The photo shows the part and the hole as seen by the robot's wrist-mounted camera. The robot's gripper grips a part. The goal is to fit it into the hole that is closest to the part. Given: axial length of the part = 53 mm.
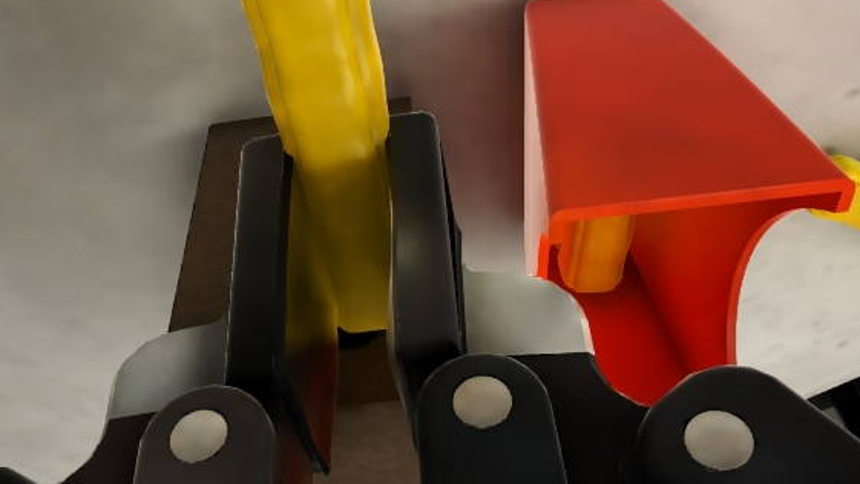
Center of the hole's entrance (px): (339, 316)
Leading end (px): (376, 309)
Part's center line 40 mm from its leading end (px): (318, 52)
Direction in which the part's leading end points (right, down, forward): [0.14, 0.76, 0.63]
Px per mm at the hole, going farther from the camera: 4.8
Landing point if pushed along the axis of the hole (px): (381, 332)
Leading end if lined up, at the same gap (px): (333, 294)
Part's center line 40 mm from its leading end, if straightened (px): (320, 66)
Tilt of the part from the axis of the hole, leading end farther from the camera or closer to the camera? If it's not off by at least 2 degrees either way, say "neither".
Closer
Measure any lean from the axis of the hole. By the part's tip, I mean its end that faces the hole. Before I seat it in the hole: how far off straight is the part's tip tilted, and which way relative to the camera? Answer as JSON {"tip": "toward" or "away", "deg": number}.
{"tip": "toward", "deg": 5}
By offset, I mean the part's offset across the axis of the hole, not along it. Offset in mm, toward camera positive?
5.2 mm
